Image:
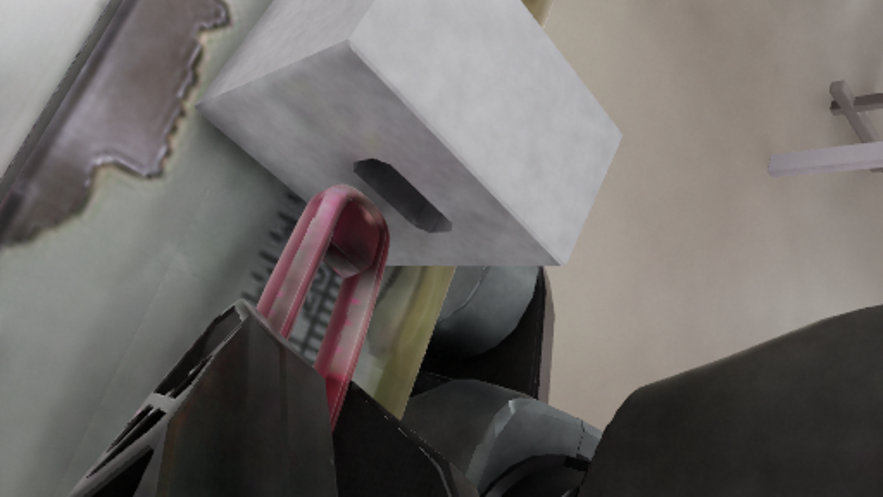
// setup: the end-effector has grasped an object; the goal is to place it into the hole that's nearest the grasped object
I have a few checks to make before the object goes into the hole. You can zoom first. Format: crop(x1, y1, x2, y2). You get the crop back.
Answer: crop(190, 100, 490, 400)
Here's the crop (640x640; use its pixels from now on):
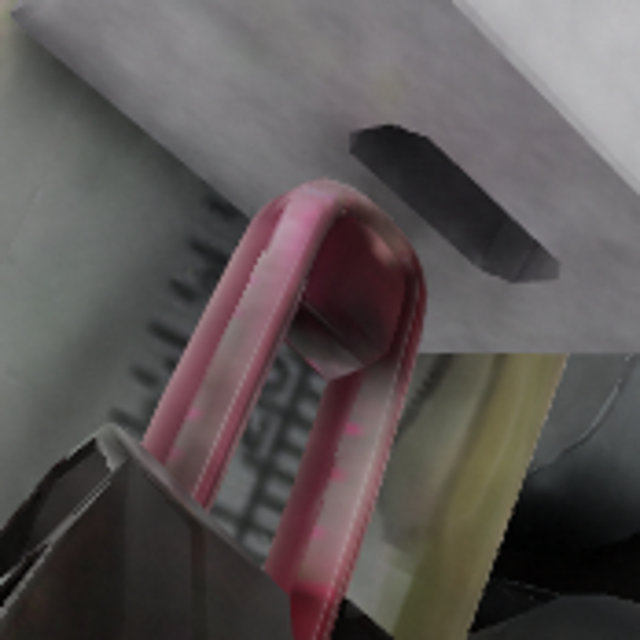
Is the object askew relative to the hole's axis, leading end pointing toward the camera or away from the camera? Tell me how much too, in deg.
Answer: 23° away
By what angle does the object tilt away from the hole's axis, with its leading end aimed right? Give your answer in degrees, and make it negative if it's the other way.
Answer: -7
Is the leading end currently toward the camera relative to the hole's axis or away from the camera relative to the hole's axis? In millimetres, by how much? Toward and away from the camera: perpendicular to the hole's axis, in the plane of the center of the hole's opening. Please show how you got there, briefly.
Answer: Leading end at x=363, y=220, hole at x=455, y=208
Gap along the axis ≈ 4.0 mm
Pushed straight in, it lands at x=382, y=187
Its miss has a component of 18.9 px away from the camera
Scale that way ≈ 4.36 px/mm
Offset = 18.9 / 4.36 = 4.3 mm
Answer: 4.3 mm away
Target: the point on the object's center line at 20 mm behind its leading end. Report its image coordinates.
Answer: x=302, y=375
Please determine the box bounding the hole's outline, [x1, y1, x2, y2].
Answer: [349, 123, 558, 282]
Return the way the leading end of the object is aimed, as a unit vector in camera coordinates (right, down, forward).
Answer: [0.18, -0.70, 0.69]
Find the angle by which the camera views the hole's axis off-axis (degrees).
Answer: 65
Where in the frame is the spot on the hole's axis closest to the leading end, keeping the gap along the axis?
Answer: x=436, y=242
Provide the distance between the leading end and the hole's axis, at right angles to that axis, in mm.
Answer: 8.1
